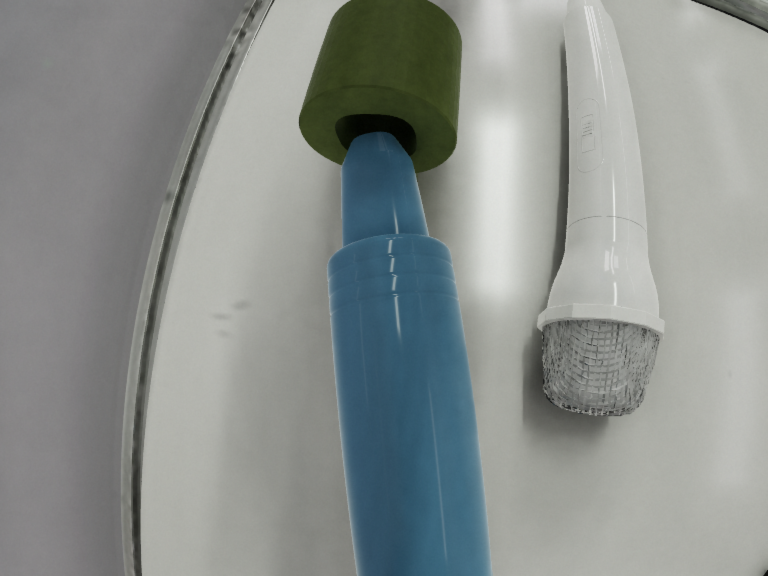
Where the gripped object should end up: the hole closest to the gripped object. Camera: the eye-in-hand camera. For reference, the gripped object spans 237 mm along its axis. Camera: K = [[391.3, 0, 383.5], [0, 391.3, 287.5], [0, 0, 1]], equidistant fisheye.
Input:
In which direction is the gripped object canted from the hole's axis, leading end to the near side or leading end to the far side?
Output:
Far side
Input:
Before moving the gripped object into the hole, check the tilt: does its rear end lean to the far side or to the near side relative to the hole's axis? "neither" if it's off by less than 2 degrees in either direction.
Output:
Near side
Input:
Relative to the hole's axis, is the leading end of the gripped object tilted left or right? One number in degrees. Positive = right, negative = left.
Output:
-13.3
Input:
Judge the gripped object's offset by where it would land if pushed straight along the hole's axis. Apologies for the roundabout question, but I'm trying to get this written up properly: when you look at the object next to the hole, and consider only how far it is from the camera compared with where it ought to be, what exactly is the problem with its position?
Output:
It's too far from the camera
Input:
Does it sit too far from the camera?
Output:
Yes.
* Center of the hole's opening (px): (376, 138)
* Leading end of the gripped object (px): (375, 148)
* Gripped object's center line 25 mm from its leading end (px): (384, 222)
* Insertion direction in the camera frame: [0.14, -0.97, 0.20]
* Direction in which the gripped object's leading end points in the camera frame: [-0.11, -0.96, 0.28]
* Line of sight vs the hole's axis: 57.1 degrees
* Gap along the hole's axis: 2 mm
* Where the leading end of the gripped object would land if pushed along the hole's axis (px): (376, 142)
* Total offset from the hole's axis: 3 mm
